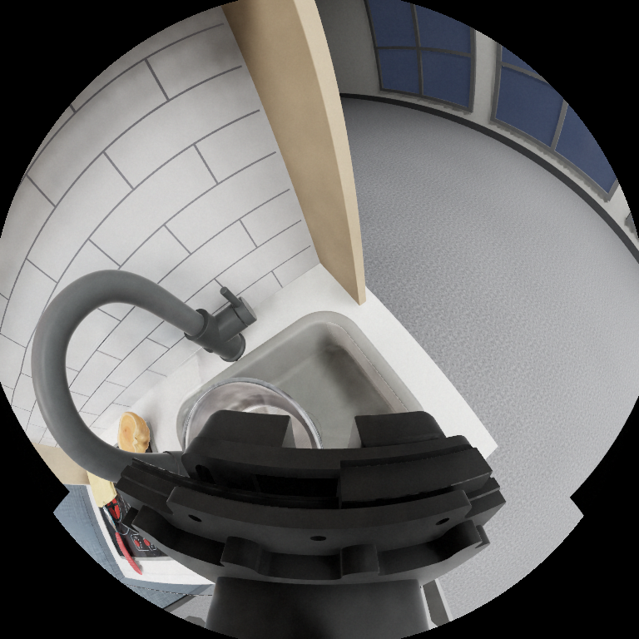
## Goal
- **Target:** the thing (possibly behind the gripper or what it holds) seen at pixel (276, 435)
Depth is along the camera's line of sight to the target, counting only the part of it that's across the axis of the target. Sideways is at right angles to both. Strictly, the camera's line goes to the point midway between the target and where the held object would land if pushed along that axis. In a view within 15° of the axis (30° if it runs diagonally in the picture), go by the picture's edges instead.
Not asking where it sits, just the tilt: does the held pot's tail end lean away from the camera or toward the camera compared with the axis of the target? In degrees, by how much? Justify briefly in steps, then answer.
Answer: If it were straight, the held pot would be seen about 25° from end-on
It's seen about 28° from end-on
Its tail end leans 28 - 25 = 3° away from the camera, so its leading end points toward the camera
Answer: away, 3 deg
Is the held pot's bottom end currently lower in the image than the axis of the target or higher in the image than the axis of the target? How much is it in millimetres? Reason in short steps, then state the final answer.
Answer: Leading end at (269, 449), target at (276, 435)
Gap along the axis ≈ 10.1 mm
Pushed straight in, it lands at (273, 447)
Its miss has a component of 11.3 px down in the image
Scale that way ≈ 1.04 px/mm
Offset = 11.3 / 1.04 = 10.9 mm
Answer: lower, 10.9 mm
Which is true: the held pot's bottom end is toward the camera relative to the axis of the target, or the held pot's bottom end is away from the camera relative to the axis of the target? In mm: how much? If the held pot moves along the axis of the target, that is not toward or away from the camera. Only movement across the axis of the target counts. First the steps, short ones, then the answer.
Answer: Leading end at (269, 449), target at (276, 435)
Gap along the axis ≈ 10.1 mm
Pushed straight in, it lands at (273, 447)
Its miss has a component of 5.9 px away from the camera
Scale that way ≈ 0.98 px/mm
Offset = 5.9 / 0.98 = 6.0 mm
Answer: away, 6.0 mm
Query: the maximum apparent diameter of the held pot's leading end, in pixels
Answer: 98 px
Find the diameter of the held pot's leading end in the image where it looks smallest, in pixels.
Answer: 86 px
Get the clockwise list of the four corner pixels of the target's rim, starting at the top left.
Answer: (174, 415), (327, 306), (430, 437), (235, 539)
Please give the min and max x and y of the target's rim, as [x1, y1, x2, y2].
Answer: [174, 306, 430, 539]
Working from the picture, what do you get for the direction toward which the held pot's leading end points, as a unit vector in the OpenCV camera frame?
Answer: [0.23, 0.35, 0.91]
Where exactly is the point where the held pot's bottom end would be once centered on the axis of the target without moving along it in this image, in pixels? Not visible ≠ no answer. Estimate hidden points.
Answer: (272, 436)
